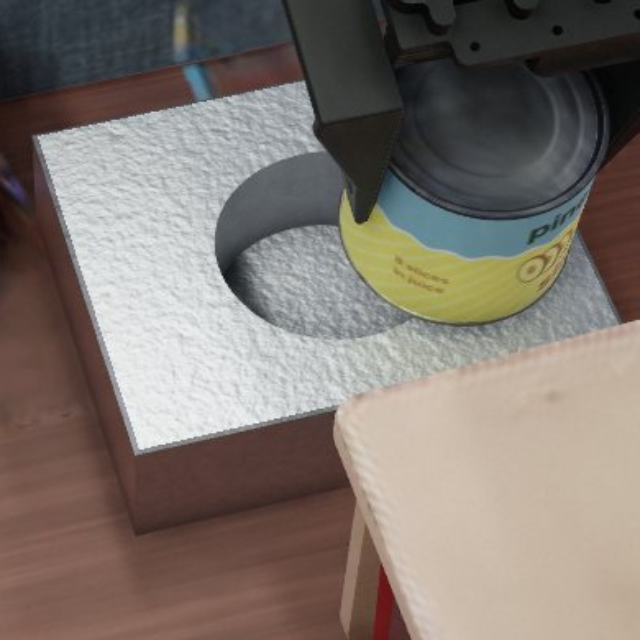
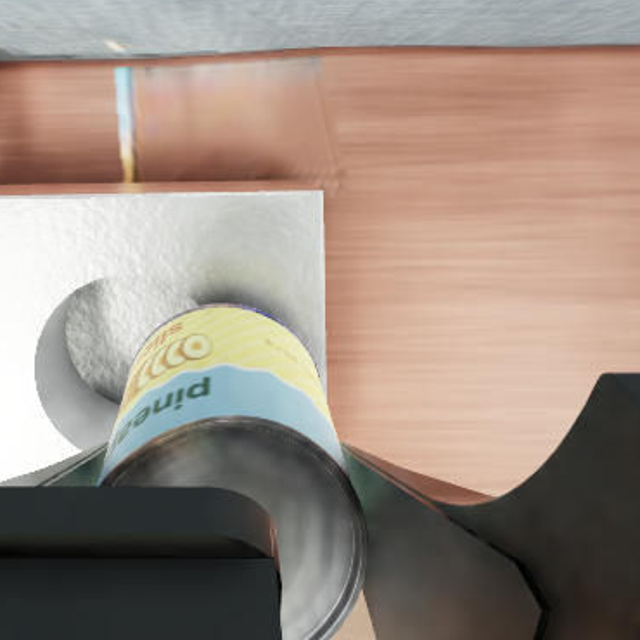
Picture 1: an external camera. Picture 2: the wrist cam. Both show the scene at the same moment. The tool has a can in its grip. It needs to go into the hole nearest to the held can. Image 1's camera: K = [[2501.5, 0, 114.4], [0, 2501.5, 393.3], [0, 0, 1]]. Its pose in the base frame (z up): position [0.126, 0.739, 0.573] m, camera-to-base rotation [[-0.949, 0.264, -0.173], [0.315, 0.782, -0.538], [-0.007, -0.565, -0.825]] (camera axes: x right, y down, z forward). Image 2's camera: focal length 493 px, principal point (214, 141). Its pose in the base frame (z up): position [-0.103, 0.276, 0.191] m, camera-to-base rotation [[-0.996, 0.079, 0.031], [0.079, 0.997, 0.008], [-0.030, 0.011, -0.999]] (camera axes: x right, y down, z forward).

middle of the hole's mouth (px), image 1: (332, 242)
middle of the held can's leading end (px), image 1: (453, 224)
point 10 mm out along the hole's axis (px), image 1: (334, 220)
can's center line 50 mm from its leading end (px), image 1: (482, 123)
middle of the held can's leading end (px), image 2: (223, 395)
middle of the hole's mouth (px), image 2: (128, 368)
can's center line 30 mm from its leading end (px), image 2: (223, 466)
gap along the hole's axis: 5.1 mm
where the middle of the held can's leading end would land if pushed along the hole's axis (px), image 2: (223, 387)
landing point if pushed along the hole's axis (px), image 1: (452, 236)
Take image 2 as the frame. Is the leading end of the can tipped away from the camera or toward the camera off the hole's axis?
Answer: toward
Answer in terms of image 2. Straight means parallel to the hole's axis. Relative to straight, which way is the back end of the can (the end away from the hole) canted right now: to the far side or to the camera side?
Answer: Far side
